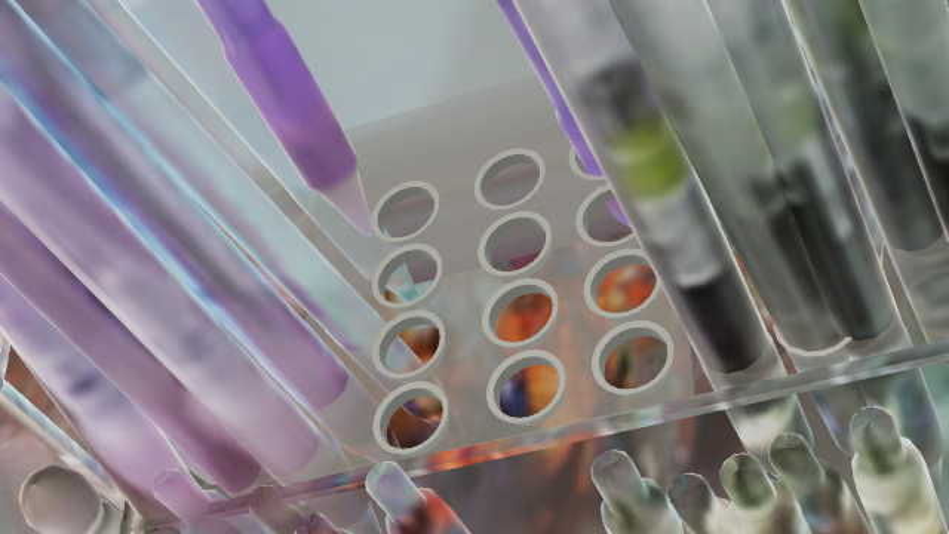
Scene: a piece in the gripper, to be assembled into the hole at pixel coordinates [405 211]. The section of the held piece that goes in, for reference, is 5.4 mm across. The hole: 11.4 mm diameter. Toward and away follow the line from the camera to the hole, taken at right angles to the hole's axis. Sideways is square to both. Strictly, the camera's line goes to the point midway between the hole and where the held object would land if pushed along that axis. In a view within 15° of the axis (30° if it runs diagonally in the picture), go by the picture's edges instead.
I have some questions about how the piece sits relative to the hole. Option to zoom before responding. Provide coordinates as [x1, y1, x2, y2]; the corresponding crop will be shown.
[290, 70, 590, 370]
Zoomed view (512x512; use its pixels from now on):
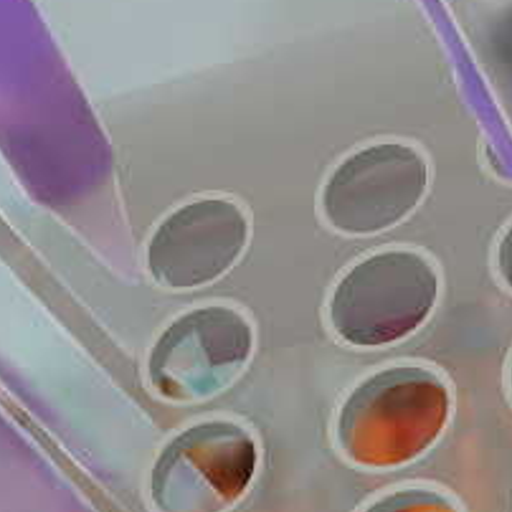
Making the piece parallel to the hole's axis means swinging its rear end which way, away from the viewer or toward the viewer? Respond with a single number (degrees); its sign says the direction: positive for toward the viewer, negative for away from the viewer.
+13
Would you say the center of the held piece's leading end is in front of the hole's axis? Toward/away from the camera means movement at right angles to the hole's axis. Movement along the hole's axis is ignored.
yes
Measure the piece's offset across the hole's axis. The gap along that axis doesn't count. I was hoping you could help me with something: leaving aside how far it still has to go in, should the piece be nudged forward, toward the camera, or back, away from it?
back
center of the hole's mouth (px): (195, 241)
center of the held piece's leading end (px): (136, 284)
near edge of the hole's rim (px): (218, 272)
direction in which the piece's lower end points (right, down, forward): [0.40, 0.73, 0.55]
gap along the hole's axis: 3.7 mm
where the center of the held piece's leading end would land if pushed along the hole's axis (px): (151, 303)
